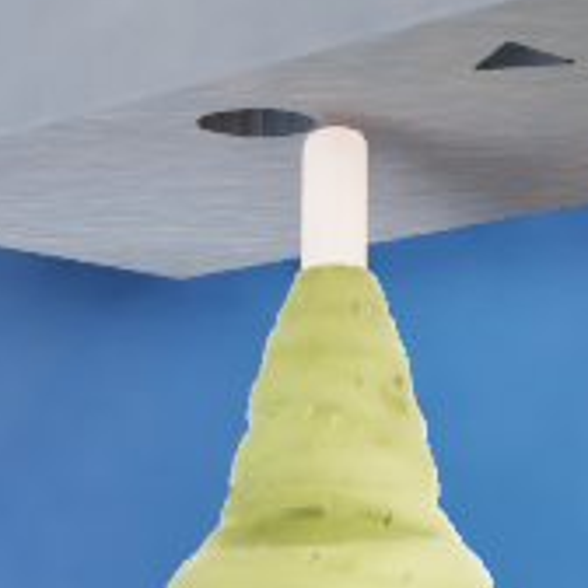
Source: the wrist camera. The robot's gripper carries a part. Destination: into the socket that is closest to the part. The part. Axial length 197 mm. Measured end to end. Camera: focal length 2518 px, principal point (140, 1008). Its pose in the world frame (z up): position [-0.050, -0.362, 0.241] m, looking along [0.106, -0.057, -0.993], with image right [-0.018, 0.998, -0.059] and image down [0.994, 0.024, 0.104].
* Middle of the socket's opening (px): (257, 123)
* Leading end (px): (335, 137)
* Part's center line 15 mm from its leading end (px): (332, 350)
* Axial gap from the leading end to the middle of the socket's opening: 1.3 mm
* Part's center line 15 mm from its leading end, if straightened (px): (329, 360)
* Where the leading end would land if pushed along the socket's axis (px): (335, 116)
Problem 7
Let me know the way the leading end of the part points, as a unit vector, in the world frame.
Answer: [-0.98, -0.01, -0.18]
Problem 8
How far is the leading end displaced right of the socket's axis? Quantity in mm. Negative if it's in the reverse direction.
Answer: 5.4
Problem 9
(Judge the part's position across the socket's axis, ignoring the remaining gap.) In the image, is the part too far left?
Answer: No
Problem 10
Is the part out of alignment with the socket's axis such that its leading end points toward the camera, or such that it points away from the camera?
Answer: Away
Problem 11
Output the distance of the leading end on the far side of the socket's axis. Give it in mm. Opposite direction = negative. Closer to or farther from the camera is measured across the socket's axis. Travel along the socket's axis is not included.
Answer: -2.0
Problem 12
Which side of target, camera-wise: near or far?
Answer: Near.
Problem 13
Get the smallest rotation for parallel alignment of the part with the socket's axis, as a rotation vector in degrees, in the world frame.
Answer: [0, 10, -1]
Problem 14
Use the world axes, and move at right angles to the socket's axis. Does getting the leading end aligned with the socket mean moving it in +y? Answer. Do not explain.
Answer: No
